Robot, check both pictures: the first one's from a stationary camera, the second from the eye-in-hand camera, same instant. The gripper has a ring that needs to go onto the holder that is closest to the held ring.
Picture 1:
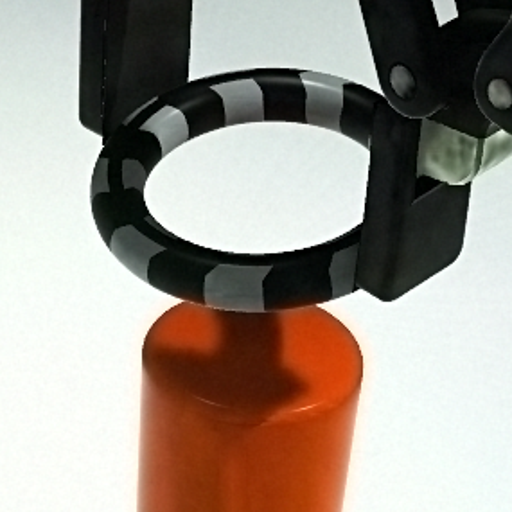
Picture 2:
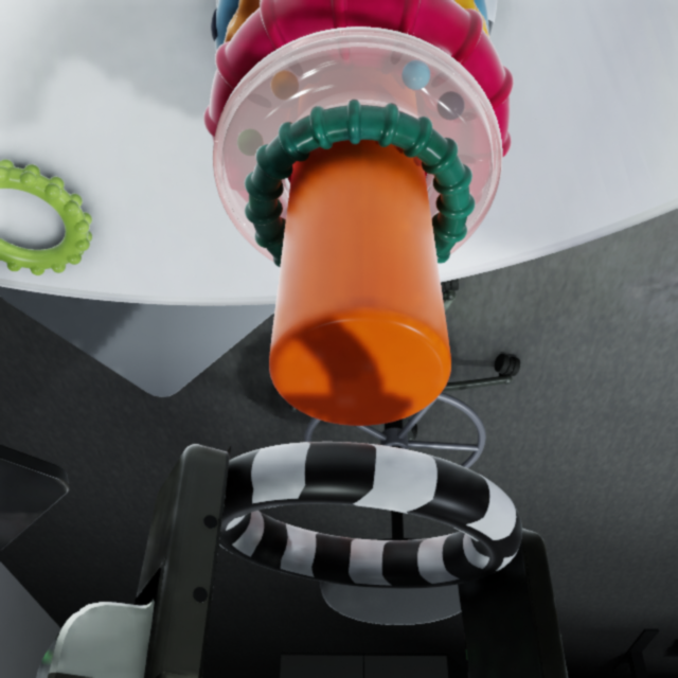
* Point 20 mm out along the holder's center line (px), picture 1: (262, 253)

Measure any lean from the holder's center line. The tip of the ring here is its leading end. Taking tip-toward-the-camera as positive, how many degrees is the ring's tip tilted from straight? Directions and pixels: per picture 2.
10 degrees
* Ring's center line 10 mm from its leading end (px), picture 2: (355, 549)

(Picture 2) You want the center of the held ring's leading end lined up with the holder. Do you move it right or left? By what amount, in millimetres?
Right, 0.3 mm
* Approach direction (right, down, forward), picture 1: [-0.13, 0.81, 0.57]
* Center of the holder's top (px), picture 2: (359, 380)
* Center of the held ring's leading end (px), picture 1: (266, 206)
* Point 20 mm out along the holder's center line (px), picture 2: (360, 458)

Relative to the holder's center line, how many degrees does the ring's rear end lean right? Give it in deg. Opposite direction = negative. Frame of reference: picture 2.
-5
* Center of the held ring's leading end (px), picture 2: (359, 497)
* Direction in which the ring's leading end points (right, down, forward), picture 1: [-0.01, 0.73, 0.69]
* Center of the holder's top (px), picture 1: (254, 344)
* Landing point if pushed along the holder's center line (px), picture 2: (358, 378)
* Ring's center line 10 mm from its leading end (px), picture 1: (263, 162)
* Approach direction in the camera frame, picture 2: [0.01, -0.75, 0.66]

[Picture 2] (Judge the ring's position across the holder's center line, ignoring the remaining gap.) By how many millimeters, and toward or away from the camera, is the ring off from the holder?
0.7 mm toward the camera.
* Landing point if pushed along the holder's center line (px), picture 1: (253, 341)

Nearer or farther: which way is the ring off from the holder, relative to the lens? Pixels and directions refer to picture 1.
Farther

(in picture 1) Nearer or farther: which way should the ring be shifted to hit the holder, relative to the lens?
Nearer
